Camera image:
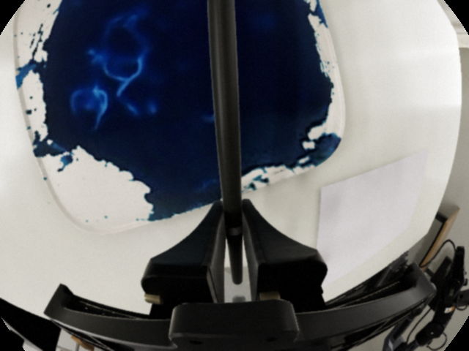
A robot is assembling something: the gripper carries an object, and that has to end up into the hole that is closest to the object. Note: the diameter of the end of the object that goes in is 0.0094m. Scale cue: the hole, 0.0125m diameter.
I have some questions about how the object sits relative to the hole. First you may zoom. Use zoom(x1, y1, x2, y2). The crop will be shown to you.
zoom(190, 240, 290, 340)
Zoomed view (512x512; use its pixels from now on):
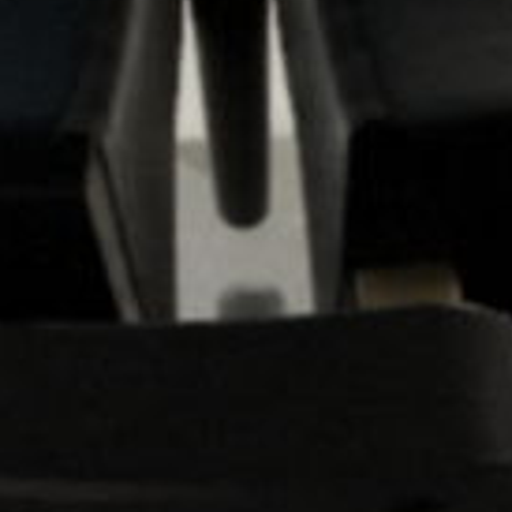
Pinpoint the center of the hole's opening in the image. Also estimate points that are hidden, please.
[250, 307]
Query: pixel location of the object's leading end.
[244, 219]
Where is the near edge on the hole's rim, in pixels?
[252, 337]
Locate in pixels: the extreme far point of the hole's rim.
[249, 279]
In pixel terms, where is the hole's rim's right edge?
[286, 306]
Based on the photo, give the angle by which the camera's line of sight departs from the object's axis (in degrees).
34.4°
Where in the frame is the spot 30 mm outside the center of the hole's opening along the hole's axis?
[247, 216]
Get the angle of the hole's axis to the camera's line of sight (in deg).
30.0°
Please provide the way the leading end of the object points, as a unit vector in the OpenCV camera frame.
[0.05, 0.92, 0.39]
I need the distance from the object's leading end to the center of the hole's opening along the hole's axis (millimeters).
33 mm
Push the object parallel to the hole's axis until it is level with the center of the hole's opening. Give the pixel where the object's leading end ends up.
[248, 319]
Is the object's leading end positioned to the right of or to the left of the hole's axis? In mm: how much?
0 mm
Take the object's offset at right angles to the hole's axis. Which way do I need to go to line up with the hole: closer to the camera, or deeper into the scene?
Deeper into the scene.
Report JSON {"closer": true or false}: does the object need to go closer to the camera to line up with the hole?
{"closer": false}
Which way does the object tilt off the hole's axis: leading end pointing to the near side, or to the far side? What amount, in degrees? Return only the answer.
Far side, 0.8°
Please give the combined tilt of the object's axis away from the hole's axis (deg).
1.1°
